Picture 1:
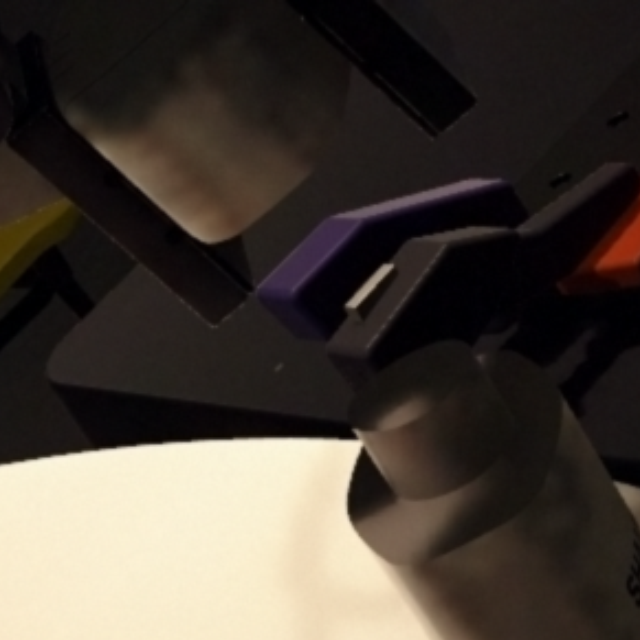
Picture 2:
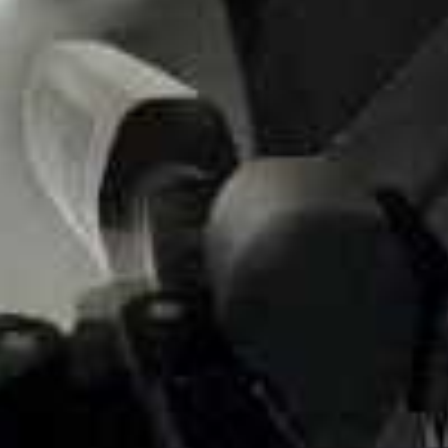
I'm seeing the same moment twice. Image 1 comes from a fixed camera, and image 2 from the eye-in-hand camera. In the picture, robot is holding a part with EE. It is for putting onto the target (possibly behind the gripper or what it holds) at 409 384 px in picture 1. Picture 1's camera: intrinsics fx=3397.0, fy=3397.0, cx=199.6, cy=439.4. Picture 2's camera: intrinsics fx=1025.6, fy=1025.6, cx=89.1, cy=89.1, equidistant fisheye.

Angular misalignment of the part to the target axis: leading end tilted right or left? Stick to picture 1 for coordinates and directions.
Right
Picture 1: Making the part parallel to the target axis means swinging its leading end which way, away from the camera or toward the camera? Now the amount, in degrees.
Toward, 5 degrees
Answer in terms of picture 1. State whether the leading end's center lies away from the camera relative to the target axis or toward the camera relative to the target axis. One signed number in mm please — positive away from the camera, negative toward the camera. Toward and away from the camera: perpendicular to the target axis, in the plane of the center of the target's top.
0.2
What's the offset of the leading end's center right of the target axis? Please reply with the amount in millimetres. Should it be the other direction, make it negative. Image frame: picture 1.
2.3
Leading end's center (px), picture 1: x=255, y=112
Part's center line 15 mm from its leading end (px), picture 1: x=171, y=34
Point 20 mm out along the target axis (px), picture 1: x=329, y=262
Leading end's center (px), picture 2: x=285, y=291
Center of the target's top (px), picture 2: x=190, y=221
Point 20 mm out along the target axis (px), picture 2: x=225, y=253
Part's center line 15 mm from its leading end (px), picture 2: x=305, y=339
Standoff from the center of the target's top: 41.9 mm
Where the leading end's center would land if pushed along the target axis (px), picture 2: x=201, y=217
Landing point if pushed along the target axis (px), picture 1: x=423, y=374
